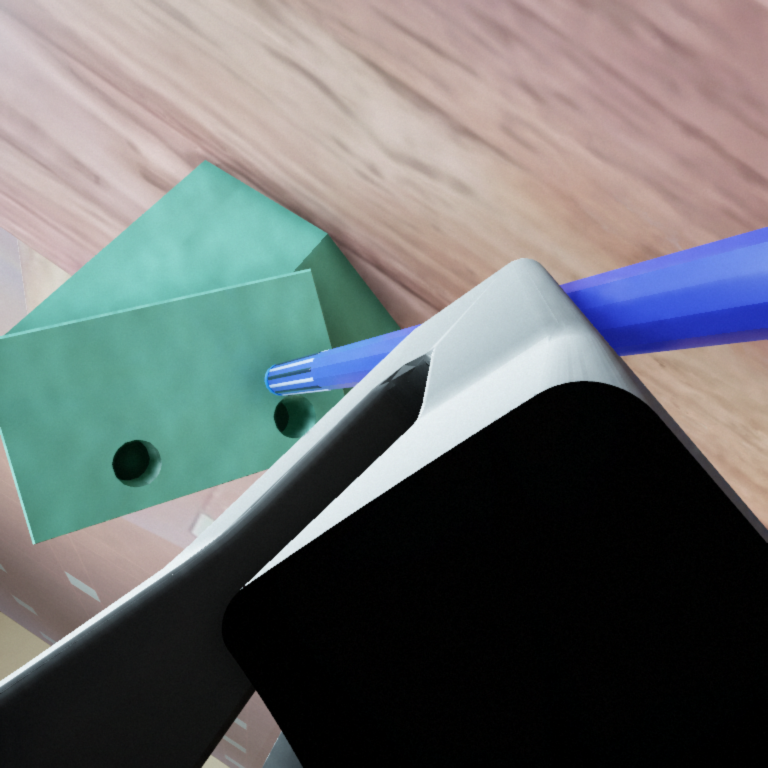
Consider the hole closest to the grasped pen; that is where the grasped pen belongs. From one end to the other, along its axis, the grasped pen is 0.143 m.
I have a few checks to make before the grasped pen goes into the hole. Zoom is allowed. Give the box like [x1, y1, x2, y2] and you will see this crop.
[140, 290, 360, 510]
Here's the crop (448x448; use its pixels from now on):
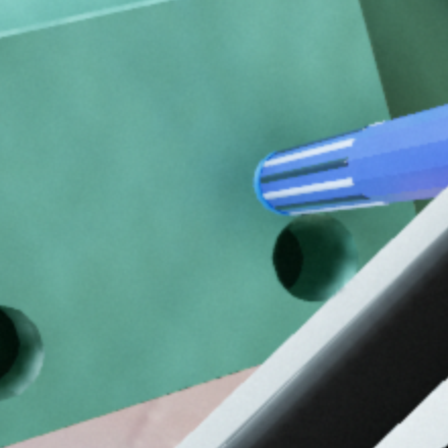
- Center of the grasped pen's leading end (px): (282, 183)
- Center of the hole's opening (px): (315, 257)
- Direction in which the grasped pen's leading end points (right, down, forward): [-0.36, 0.04, 0.93]
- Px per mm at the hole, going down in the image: 9.4
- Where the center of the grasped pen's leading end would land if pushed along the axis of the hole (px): (276, 184)

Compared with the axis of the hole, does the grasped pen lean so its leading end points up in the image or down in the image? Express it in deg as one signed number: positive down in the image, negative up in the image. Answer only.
0

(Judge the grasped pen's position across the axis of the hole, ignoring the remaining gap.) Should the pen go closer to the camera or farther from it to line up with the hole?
Farther

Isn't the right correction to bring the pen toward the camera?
No

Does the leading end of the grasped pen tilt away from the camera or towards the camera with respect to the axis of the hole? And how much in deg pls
Away, 3°

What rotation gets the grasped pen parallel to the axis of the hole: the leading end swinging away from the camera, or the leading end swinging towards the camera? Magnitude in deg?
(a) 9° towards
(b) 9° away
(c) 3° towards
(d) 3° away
c
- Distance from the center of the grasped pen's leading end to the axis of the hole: 8.8 mm
